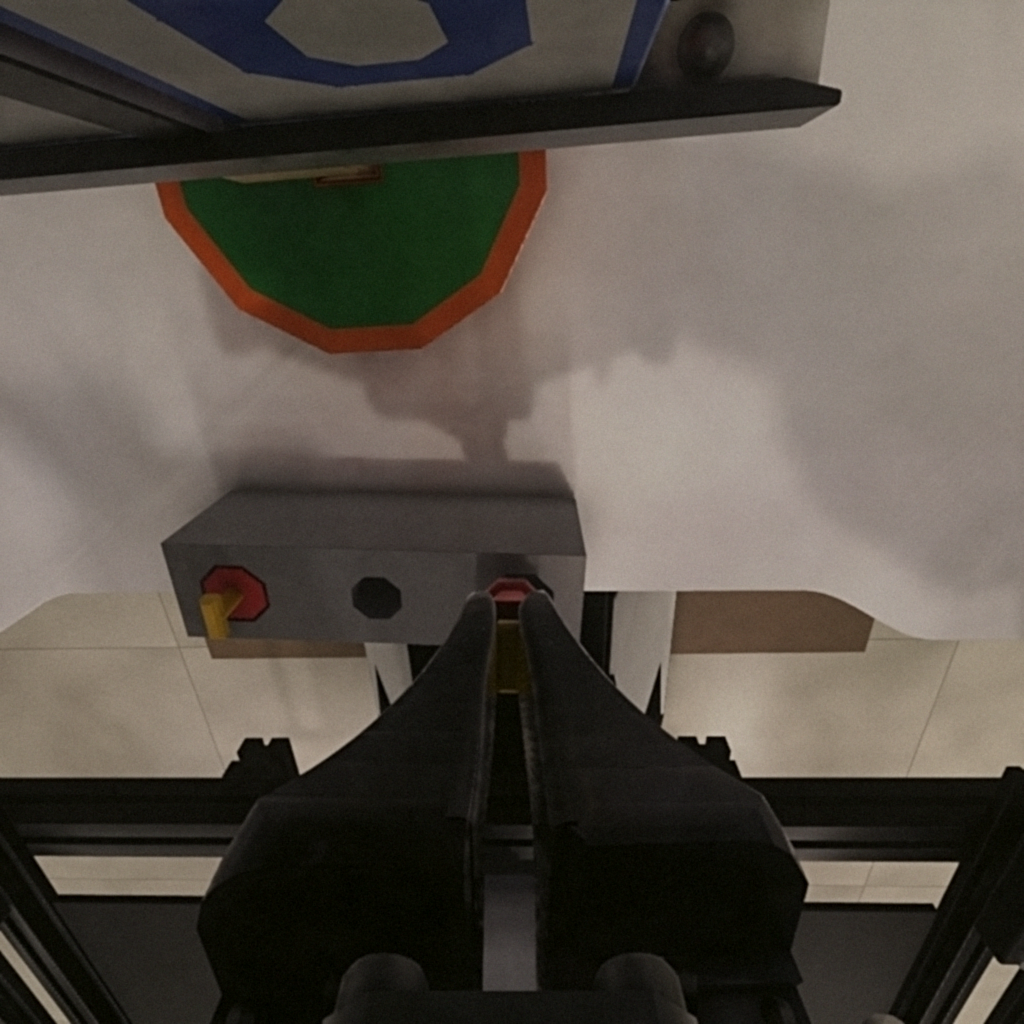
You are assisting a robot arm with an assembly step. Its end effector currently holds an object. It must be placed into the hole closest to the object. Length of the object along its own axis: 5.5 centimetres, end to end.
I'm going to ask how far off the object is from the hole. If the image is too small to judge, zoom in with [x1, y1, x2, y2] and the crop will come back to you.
[330, 420, 690, 780]
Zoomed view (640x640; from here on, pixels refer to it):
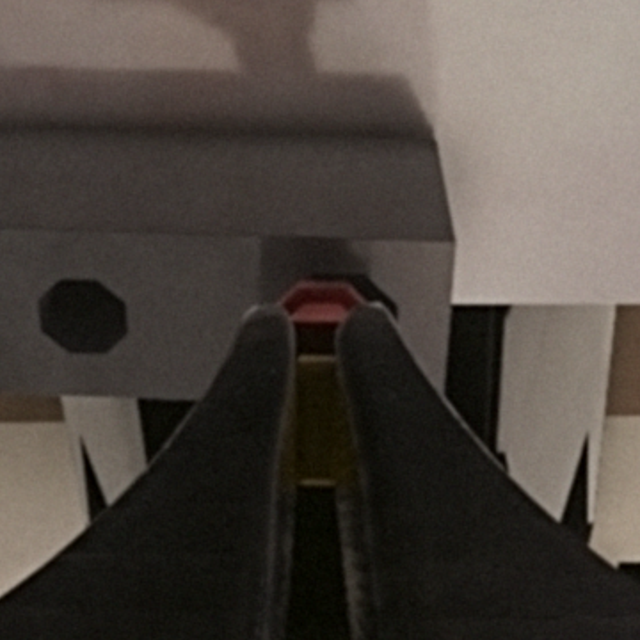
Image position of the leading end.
[322, 335]
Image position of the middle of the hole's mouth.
[337, 325]
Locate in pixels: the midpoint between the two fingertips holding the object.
[318, 370]
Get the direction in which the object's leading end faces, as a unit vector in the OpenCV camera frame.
[0.01, -0.01, 1.00]
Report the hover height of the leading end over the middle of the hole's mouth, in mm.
6 mm
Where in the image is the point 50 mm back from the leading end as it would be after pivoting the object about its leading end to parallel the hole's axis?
[309, 568]
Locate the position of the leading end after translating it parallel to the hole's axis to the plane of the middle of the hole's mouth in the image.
[323, 314]
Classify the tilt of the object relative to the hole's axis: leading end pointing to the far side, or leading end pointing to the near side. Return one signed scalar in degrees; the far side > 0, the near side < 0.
+24
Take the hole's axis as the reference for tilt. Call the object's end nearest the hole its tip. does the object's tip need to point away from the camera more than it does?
no
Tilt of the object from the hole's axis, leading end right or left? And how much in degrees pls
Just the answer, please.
0°
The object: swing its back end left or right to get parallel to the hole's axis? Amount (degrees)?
0°
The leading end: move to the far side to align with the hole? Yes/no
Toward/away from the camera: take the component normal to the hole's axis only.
yes
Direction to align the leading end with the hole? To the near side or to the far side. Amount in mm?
far side, 2 mm
